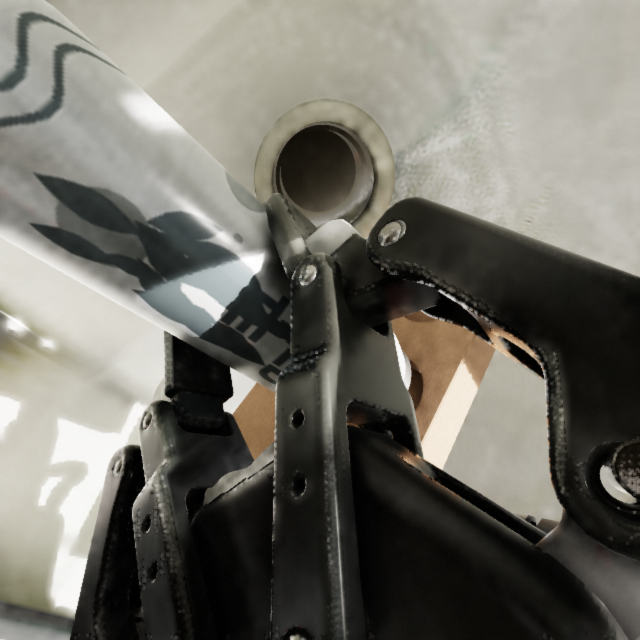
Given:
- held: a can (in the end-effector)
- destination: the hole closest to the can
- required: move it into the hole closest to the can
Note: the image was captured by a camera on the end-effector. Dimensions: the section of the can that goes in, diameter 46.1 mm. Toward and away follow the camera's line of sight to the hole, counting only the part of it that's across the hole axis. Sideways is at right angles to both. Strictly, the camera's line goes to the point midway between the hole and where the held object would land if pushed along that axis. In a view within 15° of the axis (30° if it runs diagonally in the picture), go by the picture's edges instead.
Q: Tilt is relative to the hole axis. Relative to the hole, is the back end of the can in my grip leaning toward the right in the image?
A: No
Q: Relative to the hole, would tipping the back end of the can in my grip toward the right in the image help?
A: Yes
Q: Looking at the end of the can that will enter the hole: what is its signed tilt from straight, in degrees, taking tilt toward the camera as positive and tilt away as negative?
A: -2°
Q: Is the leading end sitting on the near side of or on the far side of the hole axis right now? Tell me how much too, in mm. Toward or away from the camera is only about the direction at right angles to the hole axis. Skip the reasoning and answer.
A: 4.2 mm to the near side
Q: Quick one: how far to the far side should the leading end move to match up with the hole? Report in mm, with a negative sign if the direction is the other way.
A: +4.2
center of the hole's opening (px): (377, 393)
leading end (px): (370, 382)
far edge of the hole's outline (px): (356, 369)
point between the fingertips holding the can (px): (238, 266)
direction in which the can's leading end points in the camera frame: [0.68, 0.54, 0.50]
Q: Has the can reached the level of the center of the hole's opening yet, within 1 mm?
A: no
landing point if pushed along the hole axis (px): (383, 396)
